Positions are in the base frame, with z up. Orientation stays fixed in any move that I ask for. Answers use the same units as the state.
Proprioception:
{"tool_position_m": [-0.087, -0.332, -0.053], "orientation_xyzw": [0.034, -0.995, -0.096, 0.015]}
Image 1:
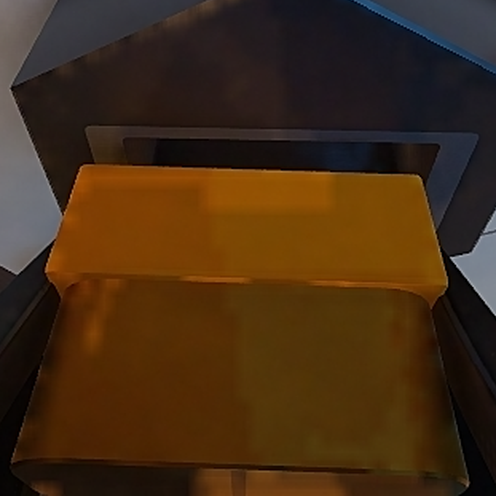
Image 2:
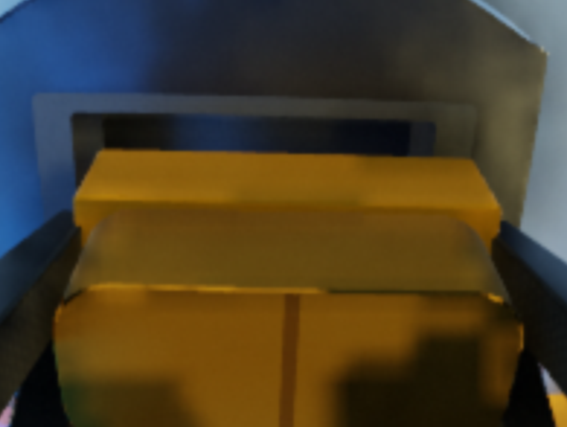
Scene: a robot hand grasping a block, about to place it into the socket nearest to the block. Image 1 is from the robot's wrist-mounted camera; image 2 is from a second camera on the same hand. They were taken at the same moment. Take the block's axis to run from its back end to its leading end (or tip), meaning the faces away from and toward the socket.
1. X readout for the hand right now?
-0.087
